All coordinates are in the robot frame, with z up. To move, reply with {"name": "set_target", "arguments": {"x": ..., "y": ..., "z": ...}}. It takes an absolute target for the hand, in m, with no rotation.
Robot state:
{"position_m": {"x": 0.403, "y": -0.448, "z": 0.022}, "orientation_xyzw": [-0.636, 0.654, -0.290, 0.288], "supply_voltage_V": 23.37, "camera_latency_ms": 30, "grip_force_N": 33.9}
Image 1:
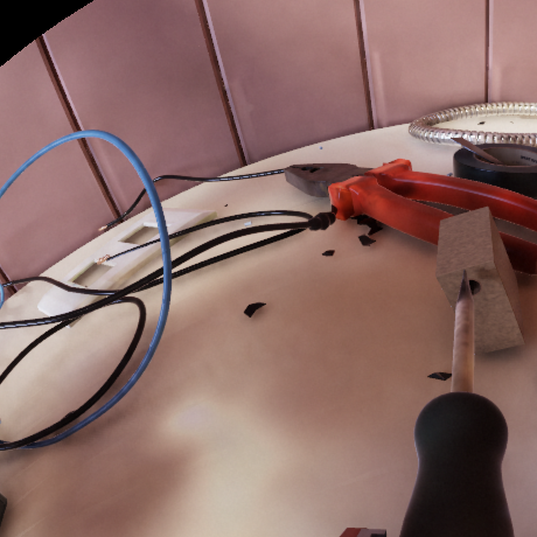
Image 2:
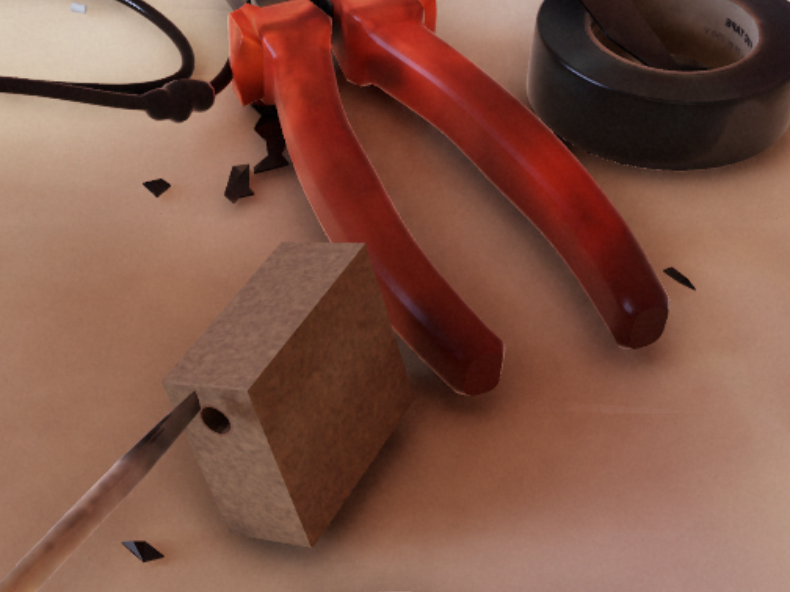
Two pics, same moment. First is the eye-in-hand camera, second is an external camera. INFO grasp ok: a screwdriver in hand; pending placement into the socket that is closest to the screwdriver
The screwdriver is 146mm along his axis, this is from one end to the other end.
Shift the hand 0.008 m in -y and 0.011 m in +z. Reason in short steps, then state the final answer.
Now at {"x": 0.403, "y": -0.448, "z": 0.022}
Move by {"x": 0.000, "y": -0.008, "z": 0.011}
x: 0.403 + 0.000 = 0.403
y: -0.448 - 0.008 = -0.456
z: 0.022 + 0.011 = 0.033
Answer: {"name": "set_target", "arguments": {"x": 0.403, "y": -0.456, "z": 0.033}}
